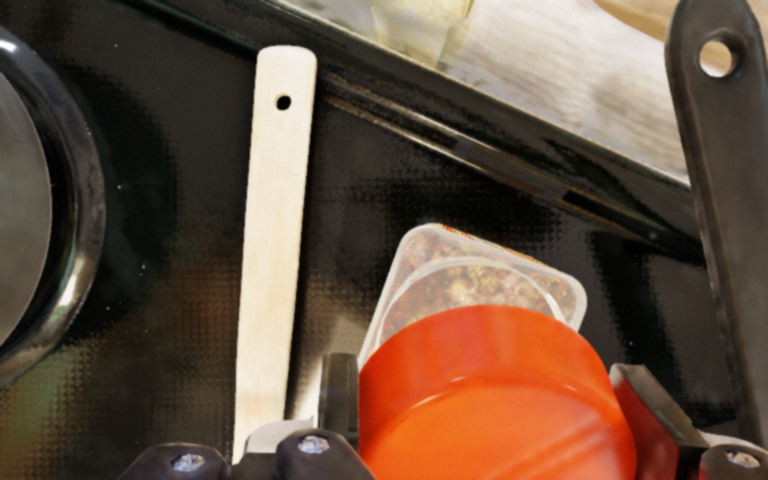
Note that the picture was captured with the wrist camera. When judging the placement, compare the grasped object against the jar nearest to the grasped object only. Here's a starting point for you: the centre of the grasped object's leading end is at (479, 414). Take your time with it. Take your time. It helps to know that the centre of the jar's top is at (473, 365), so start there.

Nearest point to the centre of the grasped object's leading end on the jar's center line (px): (479, 389)

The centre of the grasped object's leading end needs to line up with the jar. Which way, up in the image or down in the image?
Up

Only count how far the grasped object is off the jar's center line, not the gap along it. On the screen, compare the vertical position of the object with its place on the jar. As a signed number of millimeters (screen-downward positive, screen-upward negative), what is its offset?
+5 mm
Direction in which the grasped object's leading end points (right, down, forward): [-0.03, -0.46, 0.89]
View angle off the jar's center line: 12 deg

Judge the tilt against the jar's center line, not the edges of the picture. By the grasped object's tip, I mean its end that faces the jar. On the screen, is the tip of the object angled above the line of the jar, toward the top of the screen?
Yes

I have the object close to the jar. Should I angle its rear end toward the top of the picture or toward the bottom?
Top

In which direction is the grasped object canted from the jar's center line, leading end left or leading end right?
Left
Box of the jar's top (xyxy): [372, 264, 576, 466]
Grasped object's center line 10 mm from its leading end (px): (485, 446)
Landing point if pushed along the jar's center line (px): (473, 387)
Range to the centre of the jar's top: 19.7 cm
